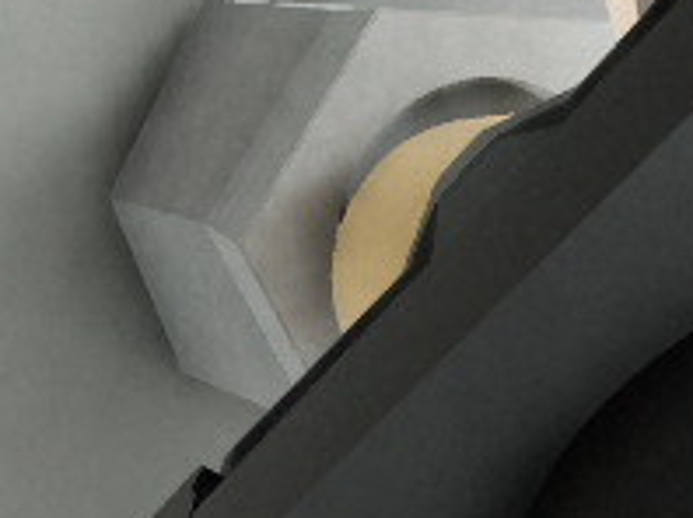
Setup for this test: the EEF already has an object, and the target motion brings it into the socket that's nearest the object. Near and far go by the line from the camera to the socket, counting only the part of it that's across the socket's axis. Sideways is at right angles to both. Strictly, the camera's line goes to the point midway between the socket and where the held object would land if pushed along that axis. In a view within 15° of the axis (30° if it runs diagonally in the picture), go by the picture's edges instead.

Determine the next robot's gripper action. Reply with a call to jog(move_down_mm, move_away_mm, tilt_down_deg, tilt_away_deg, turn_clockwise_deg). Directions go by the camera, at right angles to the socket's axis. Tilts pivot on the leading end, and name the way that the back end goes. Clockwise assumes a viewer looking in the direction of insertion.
jog(-6.3, 5.0, -1, 0, 0)

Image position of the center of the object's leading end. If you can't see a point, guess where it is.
(469, 265)

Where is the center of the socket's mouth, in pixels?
(488, 238)

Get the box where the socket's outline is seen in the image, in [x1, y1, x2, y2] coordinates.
[336, 77, 626, 397]

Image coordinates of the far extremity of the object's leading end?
(586, 310)

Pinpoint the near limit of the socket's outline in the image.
(348, 183)

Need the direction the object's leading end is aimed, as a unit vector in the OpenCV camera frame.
[-0.38, -0.10, 0.92]

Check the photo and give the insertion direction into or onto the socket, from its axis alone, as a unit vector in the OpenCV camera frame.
[-0.39, -0.09, 0.92]

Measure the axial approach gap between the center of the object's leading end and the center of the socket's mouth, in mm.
5.8 mm

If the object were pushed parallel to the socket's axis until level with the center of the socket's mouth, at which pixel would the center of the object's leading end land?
(456, 260)
